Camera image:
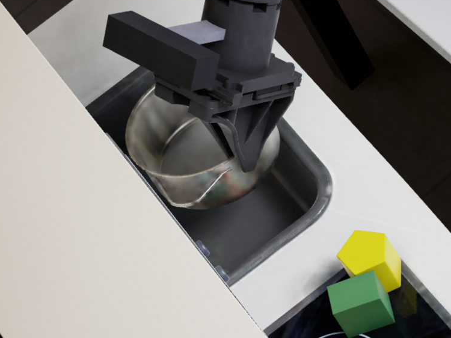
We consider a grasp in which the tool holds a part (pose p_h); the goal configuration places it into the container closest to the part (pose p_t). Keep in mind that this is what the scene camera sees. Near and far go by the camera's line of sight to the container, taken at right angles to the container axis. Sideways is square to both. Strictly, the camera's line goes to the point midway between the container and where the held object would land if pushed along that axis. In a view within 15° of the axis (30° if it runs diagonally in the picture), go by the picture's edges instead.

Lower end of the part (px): (217, 158)
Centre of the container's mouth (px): (182, 169)
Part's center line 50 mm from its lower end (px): (197, 119)
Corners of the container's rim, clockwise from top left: (41, 147), (195, 31), (333, 193), (169, 318)
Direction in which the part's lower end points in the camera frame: [0.33, 0.63, 0.70]
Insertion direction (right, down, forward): [0.35, 0.54, 0.76]
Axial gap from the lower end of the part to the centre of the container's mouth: 7.4 mm
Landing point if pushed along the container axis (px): (221, 163)
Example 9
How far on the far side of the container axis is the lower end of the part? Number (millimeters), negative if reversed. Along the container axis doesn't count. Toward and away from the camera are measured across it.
-18.0
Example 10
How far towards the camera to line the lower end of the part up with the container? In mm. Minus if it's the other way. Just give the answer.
-18.0
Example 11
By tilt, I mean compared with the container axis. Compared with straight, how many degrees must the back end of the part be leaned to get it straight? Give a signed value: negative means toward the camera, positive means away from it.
-5°
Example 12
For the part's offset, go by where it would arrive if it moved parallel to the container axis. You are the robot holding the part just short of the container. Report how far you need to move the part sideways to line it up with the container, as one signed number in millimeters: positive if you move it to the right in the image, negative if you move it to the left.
-28.6 mm
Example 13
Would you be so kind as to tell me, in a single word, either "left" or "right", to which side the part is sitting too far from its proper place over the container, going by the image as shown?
right
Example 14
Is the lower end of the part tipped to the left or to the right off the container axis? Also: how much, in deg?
Left, 4 deg
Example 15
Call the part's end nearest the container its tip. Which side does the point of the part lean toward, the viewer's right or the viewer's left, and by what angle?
The viewer's left, 4°
